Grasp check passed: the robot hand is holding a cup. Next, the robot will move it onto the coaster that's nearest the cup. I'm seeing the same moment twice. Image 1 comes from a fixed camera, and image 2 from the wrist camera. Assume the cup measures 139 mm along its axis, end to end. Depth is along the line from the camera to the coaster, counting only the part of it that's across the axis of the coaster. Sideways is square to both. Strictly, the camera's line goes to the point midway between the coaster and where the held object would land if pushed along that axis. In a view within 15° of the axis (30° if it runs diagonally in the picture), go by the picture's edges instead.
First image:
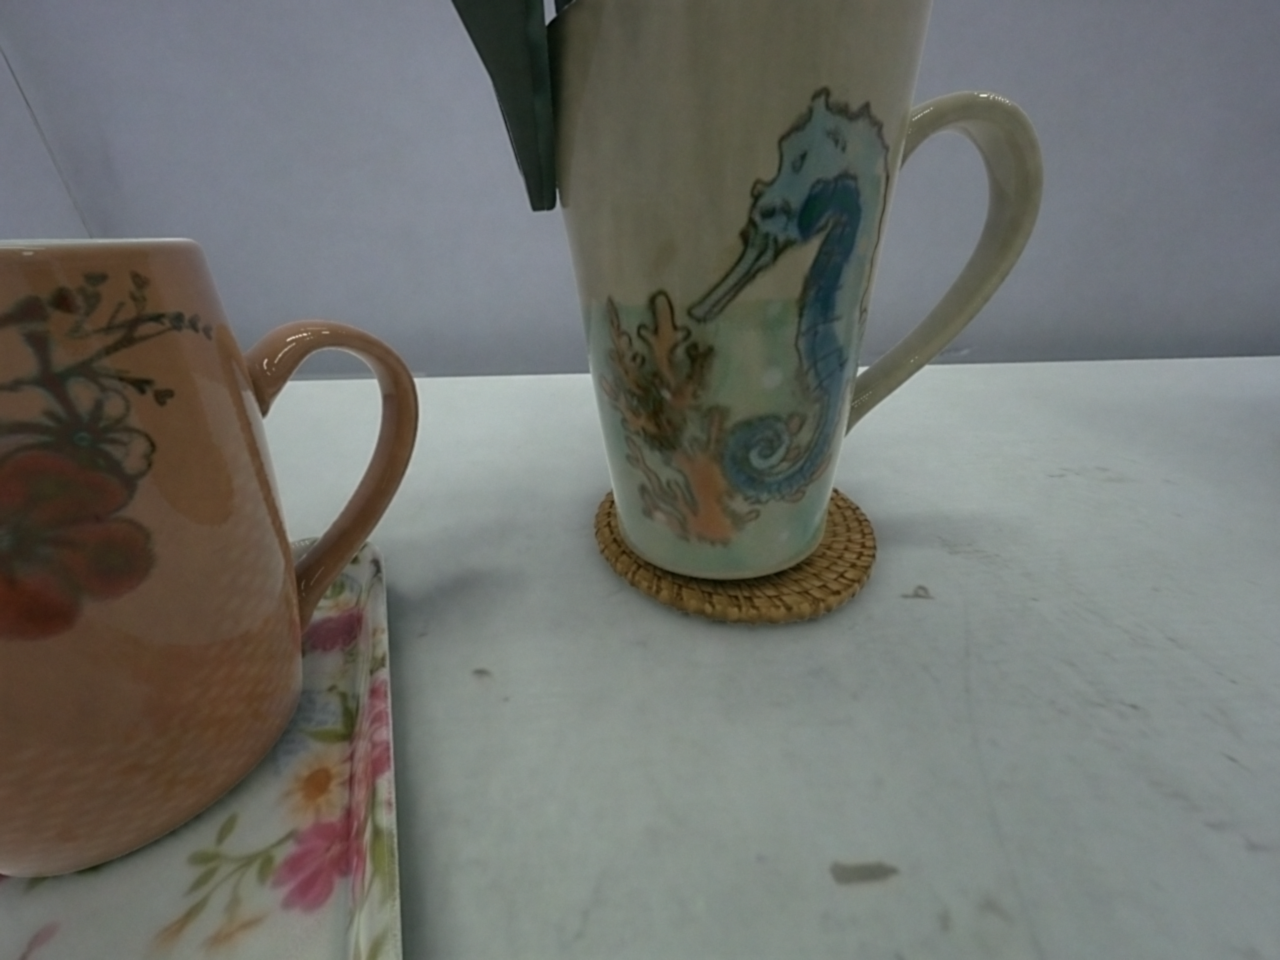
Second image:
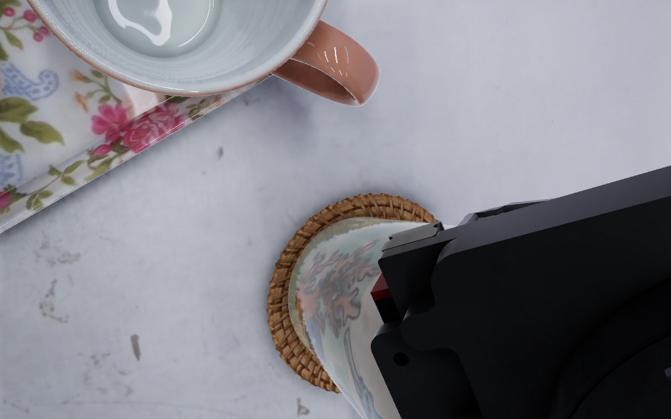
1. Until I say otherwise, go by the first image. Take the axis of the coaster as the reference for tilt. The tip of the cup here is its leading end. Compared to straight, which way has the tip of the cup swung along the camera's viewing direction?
Toward the camera
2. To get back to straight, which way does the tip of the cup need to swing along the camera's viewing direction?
Away from the camera
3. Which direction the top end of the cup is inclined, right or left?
It is inclined to the left.
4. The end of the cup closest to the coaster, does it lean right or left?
It leans right.
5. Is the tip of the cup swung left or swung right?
It's swung right.
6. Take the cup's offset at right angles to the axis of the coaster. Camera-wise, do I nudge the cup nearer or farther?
farther
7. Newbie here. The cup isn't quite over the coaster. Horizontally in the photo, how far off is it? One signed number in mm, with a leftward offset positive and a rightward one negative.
+5.8 mm
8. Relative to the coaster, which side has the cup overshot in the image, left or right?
Left
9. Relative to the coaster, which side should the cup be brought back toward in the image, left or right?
Right
